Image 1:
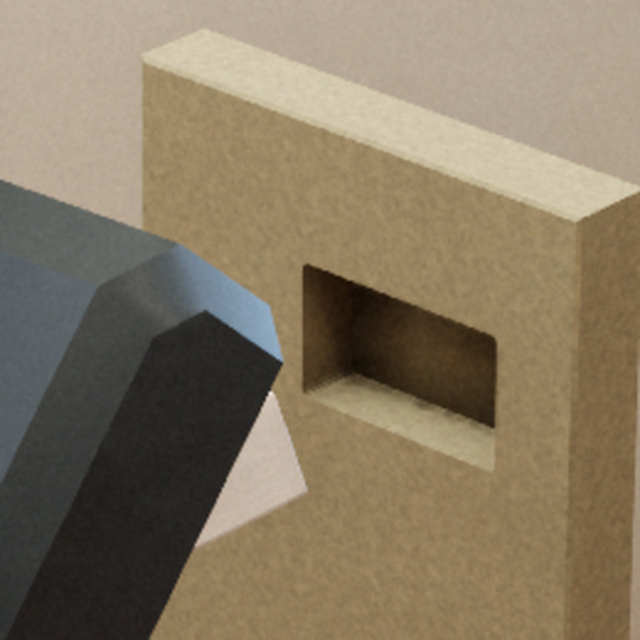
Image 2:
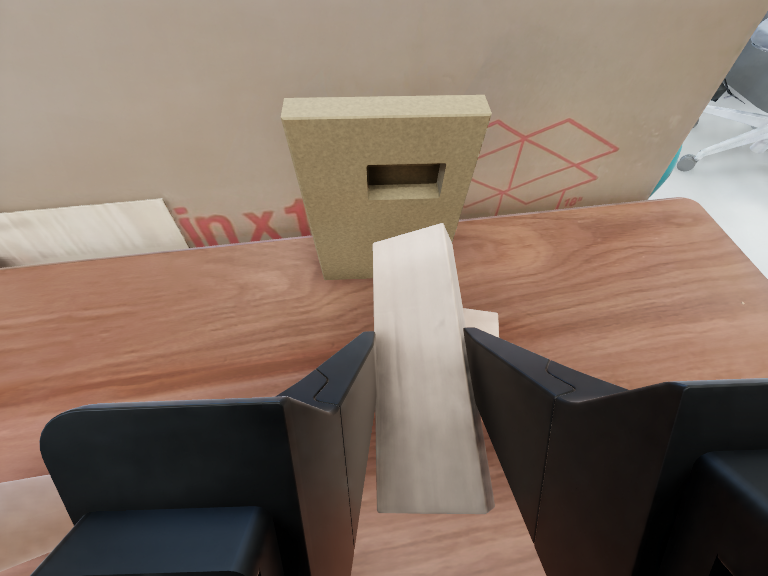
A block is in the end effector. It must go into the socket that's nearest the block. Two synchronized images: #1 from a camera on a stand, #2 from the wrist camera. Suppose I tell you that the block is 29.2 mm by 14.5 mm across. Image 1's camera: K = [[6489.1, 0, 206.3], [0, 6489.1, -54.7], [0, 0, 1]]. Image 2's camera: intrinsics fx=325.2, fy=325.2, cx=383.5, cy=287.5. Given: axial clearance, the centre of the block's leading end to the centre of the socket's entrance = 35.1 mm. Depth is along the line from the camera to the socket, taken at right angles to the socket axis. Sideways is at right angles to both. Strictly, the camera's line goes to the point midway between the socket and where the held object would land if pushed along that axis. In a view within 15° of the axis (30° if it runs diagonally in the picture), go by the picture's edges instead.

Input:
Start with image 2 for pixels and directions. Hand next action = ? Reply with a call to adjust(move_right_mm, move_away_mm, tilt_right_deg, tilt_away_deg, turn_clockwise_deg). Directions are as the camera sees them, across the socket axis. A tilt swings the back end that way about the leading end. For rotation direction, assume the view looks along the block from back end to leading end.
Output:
adjust(0.2, 0.1, 2, -1, 24)
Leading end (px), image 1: (221, 450)
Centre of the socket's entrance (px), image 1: (397, 366)
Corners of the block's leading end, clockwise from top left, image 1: (134, 408), (276, 389), (311, 493), (167, 509)
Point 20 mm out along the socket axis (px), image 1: (299, 414)
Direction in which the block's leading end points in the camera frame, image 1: [0.70, -0.29, 0.65]
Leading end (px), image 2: (412, 242)
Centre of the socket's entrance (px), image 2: (405, 182)
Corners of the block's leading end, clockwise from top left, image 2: (372, 242), (443, 221), (452, 242), (386, 260)
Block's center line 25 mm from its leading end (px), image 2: (417, 297)
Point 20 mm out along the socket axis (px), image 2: (409, 215)
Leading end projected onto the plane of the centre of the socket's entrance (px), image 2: (404, 182)
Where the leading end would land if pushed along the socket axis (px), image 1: (396, 366)

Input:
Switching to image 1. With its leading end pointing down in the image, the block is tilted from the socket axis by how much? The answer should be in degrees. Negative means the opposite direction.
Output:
0
